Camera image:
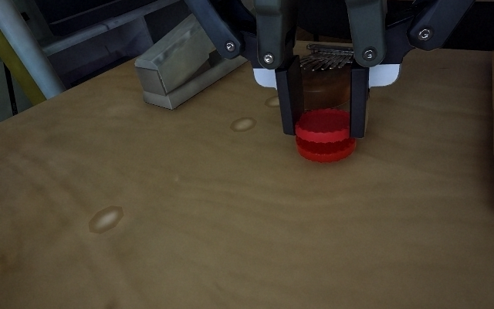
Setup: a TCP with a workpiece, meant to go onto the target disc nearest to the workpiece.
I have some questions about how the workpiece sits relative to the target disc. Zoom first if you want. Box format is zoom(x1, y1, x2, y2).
zoom(260, 70, 380, 190)
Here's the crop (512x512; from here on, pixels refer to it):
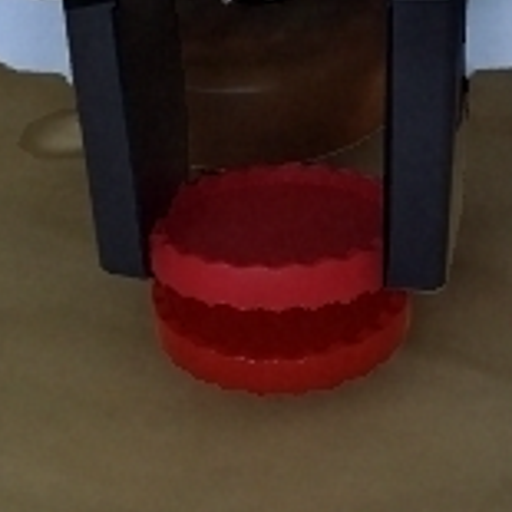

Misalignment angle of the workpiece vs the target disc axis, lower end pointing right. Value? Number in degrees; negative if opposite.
-1

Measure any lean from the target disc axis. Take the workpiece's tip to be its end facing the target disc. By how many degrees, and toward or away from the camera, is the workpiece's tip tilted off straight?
9 degrees, toward the camera.

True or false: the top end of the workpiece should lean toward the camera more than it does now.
True

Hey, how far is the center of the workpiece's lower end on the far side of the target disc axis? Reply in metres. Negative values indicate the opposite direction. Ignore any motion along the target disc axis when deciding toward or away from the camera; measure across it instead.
-0.0003
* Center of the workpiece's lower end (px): (276, 254)
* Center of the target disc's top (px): (277, 281)
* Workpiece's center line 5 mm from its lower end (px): (276, 217)
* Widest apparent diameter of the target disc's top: 258 px
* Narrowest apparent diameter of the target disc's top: 144 px
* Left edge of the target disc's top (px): (150, 287)
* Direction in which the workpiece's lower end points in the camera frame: [0.14, 0.87, 0.48]
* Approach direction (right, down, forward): [0.19, 0.78, 0.60]
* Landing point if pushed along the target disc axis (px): (278, 282)
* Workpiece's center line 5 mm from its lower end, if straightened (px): (275, 220)
